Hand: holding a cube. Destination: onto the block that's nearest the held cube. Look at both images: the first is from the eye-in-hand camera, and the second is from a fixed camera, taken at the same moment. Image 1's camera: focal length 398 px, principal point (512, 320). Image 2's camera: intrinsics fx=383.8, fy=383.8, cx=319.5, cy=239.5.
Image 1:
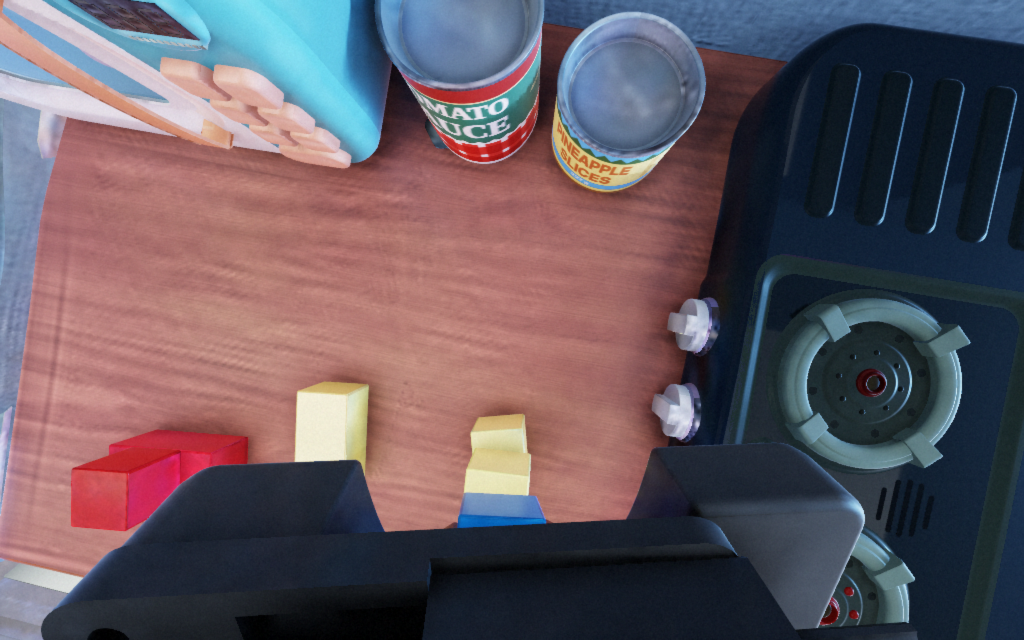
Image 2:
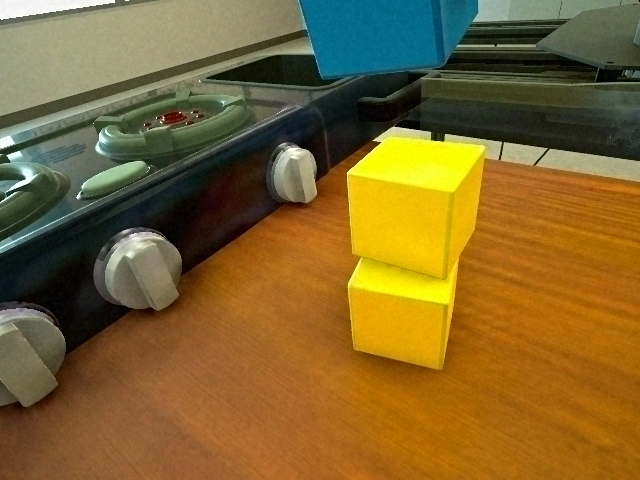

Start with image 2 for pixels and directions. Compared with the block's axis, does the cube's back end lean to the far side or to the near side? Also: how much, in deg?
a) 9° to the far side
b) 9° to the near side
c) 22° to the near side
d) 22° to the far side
b
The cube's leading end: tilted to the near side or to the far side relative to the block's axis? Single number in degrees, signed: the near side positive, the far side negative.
-9
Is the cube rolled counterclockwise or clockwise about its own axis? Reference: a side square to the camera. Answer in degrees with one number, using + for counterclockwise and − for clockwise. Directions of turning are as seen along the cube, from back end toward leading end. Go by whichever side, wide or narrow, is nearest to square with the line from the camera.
-24
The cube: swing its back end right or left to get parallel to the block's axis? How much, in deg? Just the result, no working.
right, 9°
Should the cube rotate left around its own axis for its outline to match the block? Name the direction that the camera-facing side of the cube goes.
yes
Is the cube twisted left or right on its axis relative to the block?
right
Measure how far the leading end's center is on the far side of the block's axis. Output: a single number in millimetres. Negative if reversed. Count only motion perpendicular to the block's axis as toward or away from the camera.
-1.9
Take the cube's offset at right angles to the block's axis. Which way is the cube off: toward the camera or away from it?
Toward the camera, 1.9 mm.
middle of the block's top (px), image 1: (494, 502)
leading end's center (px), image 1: (498, 531)
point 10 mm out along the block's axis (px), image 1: (492, 513)
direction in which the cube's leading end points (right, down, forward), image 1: [-0.06, 0.17, 0.98]
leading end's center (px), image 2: (399, 47)
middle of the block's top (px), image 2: (416, 158)
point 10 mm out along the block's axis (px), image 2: (417, 123)
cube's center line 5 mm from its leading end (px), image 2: (395, 25)
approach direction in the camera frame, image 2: [0.12, 0.81, 0.57]
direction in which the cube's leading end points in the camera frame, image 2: [0.30, 0.70, 0.65]
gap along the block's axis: 29.2 mm
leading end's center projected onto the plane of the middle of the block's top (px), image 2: (399, 161)
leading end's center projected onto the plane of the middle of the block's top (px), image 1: (503, 496)
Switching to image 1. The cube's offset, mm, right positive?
3.3 mm
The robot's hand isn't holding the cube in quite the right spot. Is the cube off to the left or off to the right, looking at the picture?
It's off to the right.
